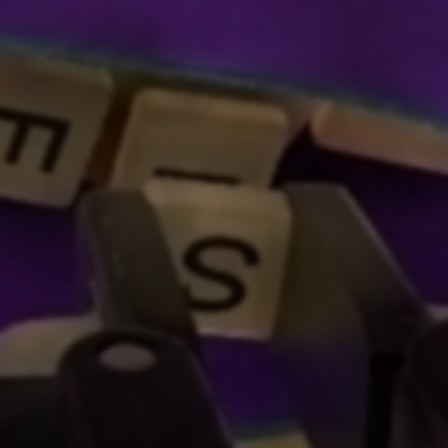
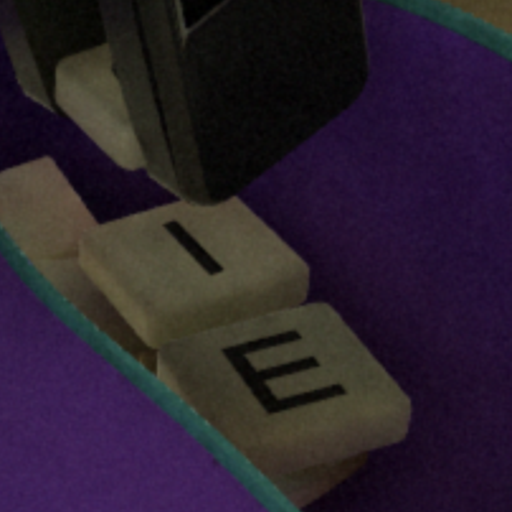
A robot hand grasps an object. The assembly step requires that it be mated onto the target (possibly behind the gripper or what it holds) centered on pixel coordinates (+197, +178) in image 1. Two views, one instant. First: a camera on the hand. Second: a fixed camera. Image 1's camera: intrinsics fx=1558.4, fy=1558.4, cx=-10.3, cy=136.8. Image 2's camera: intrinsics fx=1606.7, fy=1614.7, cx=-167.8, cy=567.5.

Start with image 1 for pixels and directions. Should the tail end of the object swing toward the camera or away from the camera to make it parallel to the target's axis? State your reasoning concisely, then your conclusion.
If it were straight, the object would be seen about 41° from end-on
It's seen about 44° from end-on
Its tail end leans 44 - 41 = 3° away from the camera, so its leading end points toward the camera
Answer: toward
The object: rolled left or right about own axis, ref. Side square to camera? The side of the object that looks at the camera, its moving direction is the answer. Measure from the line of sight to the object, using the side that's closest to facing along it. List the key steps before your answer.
Across its leading end, its midline runs from [127, 236] to [289, 255]
Square to the camera, that would run from [126, 263] to [293, 228]
So it's rolled about 25° right
Answer: right
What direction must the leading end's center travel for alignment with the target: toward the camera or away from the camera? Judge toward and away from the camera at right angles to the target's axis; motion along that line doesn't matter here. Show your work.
Image 1: leading end at [209, 246], target at [197, 178]
Image 2: leading end at [167, 109], target at [191, 246]
Let g be the gap along the axis, d the offset away from image 1's camera, and s the offset to the right in image 1
s ≈ -0.5 mm
In image 1 it looks 7.5 mm out along the axis: 0.62 g + 0.78 d = 7.5
In image 2 it looks 13.1 mm out along the axis: 0.83 g + 0.46 d + 0.32 s = 13.1
Solving: g = 19.0 mm, d = -5.5 mm
Answer: away
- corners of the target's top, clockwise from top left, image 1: [141, 106], [293, 126], [249, 246], [105, 228]
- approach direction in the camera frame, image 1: [-0.04, -0.58, 0.81]
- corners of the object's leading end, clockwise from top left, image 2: [39, 90], [206, 50], [303, 129], [123, 175]
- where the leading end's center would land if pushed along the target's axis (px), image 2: [164, 272]
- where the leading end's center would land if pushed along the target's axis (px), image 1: [184, 145]
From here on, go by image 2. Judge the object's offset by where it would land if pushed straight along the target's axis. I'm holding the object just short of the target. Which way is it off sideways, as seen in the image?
Left.
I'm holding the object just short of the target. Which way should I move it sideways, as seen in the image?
Right.
